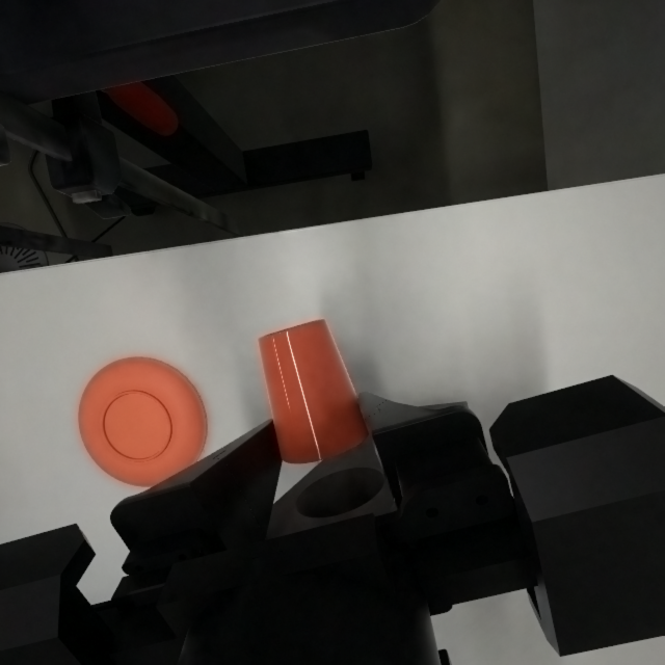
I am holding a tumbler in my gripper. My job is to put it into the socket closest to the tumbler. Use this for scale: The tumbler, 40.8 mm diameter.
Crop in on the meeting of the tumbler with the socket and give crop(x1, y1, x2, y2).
crop(180, 280, 500, 600)
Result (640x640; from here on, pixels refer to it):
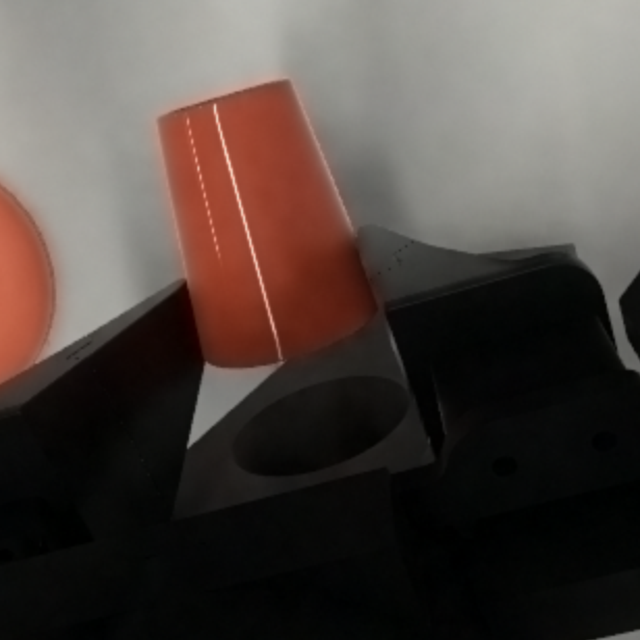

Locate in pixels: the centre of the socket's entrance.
(320, 421)

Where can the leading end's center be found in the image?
(292, 326)

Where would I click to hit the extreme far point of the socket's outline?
(309, 386)

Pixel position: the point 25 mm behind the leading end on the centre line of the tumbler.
(259, 219)

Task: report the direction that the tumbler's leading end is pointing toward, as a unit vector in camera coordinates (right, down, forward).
[0.28, 0.96, 0.06]

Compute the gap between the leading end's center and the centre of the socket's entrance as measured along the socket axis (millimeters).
23.7 mm

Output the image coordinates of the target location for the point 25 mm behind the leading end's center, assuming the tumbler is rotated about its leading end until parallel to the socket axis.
(258, 219)

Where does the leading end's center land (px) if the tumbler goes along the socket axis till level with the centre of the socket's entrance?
(323, 425)

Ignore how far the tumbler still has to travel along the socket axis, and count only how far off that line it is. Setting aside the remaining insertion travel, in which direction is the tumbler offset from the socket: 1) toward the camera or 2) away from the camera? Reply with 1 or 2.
1

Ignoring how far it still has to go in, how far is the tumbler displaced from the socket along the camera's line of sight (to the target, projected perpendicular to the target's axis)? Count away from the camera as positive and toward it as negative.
-2.4 mm

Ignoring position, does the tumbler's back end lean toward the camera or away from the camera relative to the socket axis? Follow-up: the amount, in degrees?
Away, 1.2°

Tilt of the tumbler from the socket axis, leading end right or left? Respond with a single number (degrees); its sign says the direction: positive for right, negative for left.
-0.5
